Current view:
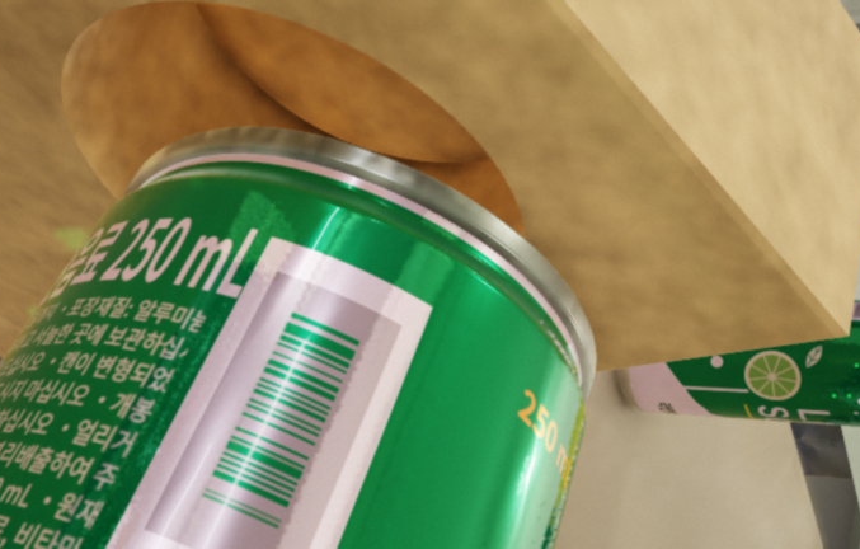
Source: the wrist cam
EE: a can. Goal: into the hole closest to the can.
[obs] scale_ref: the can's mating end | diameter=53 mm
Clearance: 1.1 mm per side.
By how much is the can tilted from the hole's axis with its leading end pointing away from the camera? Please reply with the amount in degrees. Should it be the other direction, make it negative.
1
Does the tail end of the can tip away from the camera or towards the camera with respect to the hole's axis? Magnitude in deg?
1 degree towards
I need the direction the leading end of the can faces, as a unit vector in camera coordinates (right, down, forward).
[0.35, -0.78, 0.52]
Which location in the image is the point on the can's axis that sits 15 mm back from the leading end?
(299, 423)
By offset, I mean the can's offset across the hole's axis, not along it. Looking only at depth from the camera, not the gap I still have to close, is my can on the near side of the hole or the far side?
It's on the near side.
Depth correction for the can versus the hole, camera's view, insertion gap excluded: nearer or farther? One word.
farther
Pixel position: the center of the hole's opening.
(287, 193)
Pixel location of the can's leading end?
(355, 299)
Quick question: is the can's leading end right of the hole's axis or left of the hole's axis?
right
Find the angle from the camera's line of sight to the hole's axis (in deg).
58
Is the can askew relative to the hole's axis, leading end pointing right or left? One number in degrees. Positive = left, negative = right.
-1
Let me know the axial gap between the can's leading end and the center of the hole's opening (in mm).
11.5
